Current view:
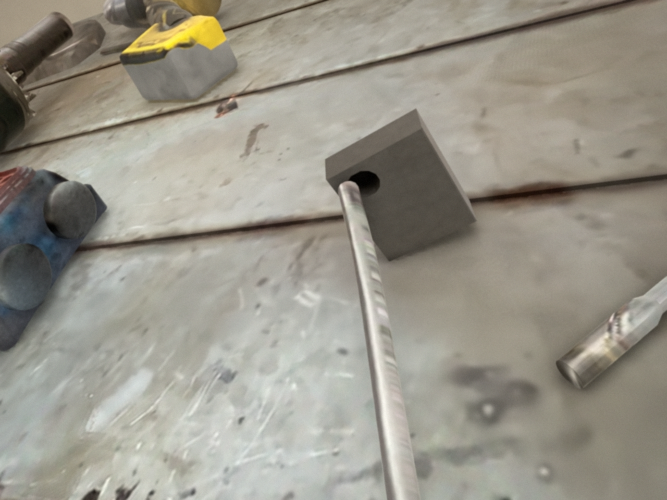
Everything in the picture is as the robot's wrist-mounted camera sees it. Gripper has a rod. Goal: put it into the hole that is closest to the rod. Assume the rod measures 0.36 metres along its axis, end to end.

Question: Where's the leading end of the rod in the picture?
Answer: [348, 189]
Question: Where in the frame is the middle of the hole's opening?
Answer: [363, 184]
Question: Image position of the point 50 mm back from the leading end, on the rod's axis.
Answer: [359, 269]
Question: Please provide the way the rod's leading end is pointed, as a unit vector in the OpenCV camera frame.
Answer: [-0.07, -0.70, 0.71]
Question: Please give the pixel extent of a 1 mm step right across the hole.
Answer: 2.2
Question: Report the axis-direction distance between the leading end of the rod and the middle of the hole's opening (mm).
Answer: 5 mm
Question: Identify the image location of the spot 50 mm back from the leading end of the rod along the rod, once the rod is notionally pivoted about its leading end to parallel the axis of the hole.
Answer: [354, 264]
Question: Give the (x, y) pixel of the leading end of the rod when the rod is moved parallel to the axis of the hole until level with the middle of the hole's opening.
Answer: [347, 182]
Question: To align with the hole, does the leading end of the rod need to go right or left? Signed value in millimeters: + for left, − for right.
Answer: -7
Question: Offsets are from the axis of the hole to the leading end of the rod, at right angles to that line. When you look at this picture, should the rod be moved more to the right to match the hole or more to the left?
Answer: right
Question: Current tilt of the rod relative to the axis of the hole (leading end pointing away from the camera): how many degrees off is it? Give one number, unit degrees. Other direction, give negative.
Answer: -4
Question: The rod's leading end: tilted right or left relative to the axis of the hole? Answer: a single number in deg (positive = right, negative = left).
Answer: -2
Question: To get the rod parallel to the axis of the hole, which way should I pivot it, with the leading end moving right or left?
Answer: right
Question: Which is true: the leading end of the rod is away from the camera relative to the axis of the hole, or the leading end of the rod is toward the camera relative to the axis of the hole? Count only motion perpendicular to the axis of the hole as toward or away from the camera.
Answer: toward
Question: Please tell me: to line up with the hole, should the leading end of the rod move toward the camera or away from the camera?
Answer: away
